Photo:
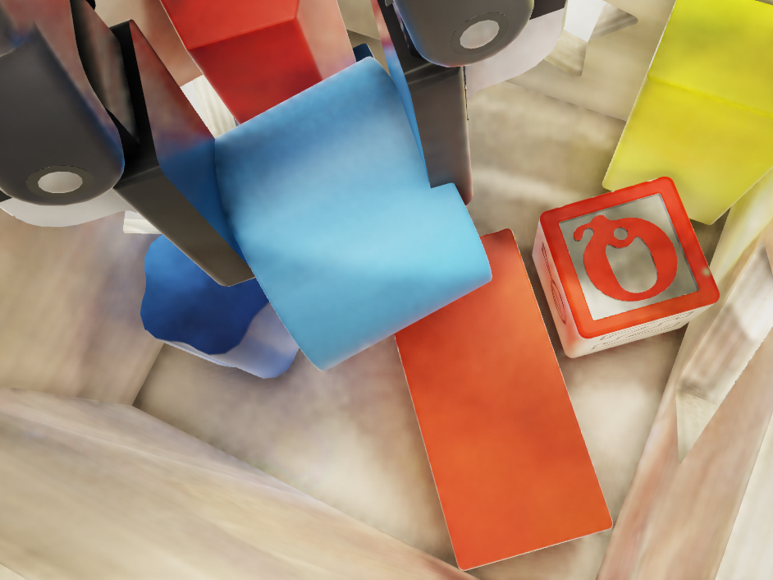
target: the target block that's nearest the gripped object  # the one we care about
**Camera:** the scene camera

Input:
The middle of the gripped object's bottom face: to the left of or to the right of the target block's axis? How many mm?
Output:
21.6 mm left

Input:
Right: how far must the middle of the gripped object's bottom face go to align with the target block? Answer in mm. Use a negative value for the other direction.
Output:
21.6

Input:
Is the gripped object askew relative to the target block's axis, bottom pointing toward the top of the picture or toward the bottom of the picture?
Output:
Up

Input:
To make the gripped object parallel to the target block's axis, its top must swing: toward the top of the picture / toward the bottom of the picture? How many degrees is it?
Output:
3 deg up

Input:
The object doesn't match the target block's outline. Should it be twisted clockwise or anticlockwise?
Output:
clockwise

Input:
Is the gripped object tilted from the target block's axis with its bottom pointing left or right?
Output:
Left

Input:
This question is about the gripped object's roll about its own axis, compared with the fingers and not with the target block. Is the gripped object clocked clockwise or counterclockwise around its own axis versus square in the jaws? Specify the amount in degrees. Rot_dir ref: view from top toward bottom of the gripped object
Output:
11 deg counterclockwise

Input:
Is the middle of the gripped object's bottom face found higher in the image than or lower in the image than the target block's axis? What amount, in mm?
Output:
24.9 mm higher

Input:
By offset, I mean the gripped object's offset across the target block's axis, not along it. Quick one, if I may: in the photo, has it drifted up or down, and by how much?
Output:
Up, 24.9 mm

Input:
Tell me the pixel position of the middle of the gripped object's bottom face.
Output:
[347, 213]

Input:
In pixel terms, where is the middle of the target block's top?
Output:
[486, 388]

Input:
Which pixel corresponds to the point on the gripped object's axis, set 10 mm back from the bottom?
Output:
[336, 194]

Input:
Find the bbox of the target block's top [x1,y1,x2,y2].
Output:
[373, 224, 617, 574]

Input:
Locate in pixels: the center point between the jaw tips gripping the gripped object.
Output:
[331, 189]

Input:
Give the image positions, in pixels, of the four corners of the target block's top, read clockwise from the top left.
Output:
[373, 266], [511, 224], [617, 529], [458, 574]

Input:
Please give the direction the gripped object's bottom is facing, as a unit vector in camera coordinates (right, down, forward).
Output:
[0.10, 0.22, 0.97]

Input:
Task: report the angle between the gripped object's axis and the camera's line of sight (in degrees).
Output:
19

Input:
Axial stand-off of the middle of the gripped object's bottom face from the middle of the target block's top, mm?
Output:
Unclear when looking along the axis: about 31 to 46 mm. A side view would settle it.

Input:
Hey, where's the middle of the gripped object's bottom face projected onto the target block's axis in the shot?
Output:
[486, 363]

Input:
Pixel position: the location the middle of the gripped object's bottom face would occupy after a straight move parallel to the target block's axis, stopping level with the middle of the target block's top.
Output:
[379, 271]

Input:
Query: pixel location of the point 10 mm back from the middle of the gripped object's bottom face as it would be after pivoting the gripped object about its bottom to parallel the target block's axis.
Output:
[334, 190]
